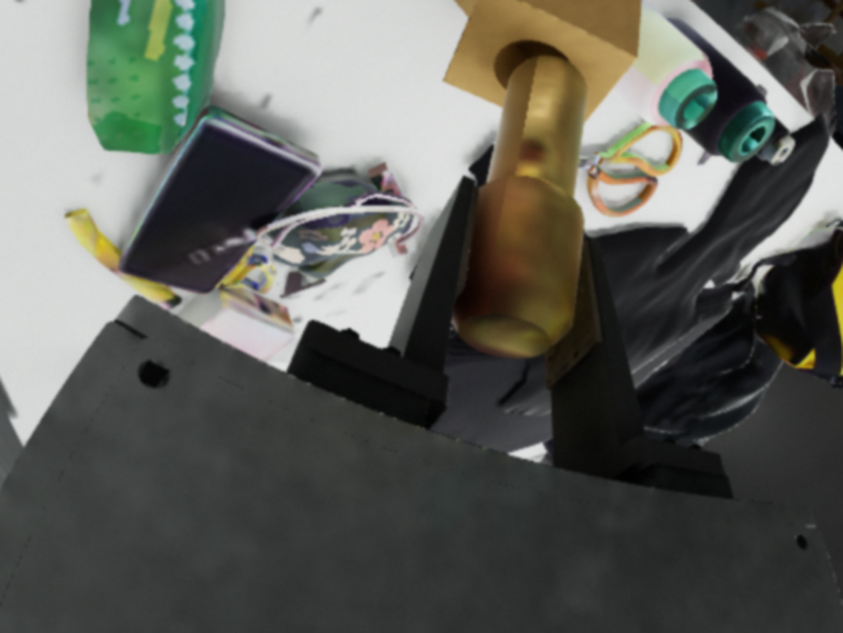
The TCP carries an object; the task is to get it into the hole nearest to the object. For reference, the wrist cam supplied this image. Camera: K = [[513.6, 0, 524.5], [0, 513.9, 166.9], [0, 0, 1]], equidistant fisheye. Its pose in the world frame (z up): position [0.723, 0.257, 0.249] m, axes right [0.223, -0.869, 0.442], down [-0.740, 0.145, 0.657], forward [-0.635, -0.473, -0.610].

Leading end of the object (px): (548, 87)
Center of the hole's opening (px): (533, 73)
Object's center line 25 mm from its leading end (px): (542, 124)
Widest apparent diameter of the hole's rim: 83 px
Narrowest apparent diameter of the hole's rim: 60 px
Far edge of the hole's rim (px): (526, 100)
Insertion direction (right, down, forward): [0.21, -0.77, 0.60]
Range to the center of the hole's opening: 21.5 cm
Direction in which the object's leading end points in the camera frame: [0.13, -0.68, 0.72]
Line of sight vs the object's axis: 35°
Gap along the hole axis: 0.33 cm
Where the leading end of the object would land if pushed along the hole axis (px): (549, 82)

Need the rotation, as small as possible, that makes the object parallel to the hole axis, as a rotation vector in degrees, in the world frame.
[-3, -8, 5]

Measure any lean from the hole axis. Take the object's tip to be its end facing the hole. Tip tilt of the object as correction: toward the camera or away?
As correction, the tip should be tilted 9° toward the camera.

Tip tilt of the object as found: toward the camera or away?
As found, the tip is tilted 9° away from the camera.

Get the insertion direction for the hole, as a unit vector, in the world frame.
[0.23, -0.58, -0.78]

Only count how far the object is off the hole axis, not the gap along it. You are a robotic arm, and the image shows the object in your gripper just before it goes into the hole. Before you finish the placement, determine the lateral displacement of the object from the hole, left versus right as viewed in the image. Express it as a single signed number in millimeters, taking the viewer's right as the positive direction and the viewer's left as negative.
+7.4 mm

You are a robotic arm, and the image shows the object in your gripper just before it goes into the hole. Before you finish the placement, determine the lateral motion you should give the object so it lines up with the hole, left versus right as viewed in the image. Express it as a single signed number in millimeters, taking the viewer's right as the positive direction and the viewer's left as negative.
-7.4 mm

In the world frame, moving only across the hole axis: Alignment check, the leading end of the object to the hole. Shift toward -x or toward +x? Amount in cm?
0.25 cm +x

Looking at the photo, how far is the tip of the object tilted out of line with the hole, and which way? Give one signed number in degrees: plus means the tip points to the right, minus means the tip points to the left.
-3°

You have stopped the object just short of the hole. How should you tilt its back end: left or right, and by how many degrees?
Left, 3°
